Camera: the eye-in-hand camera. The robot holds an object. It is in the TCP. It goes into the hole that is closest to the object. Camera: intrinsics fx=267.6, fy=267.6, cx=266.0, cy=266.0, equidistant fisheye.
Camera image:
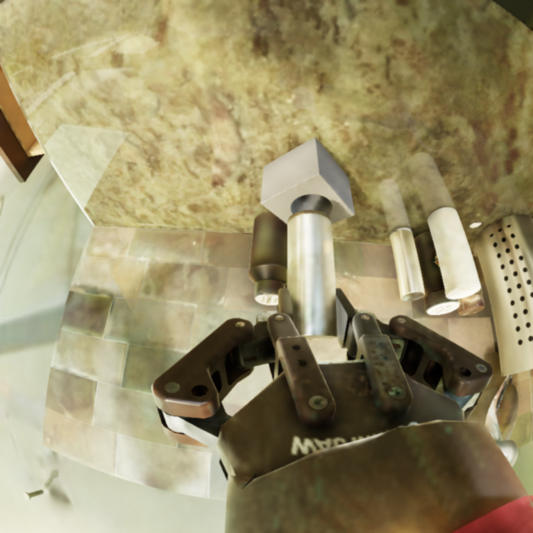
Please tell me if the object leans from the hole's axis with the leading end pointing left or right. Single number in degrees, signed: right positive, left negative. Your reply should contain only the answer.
-0.5

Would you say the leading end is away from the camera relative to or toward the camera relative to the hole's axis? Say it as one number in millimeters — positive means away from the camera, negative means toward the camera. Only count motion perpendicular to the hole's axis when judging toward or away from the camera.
-10.2

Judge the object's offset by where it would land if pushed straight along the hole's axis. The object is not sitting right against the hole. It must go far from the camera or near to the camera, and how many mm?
Far from the camera, by 10.2 mm.

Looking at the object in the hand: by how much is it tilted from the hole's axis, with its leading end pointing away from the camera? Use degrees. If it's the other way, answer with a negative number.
-6.6
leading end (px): [309, 221]
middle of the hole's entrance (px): [311, 208]
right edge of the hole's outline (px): [332, 208]
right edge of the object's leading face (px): [331, 220]
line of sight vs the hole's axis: 50.0 degrees
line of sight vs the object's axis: 59.4 degrees
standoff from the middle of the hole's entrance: 20.5 mm
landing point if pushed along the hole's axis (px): [308, 199]
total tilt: 6.6 degrees
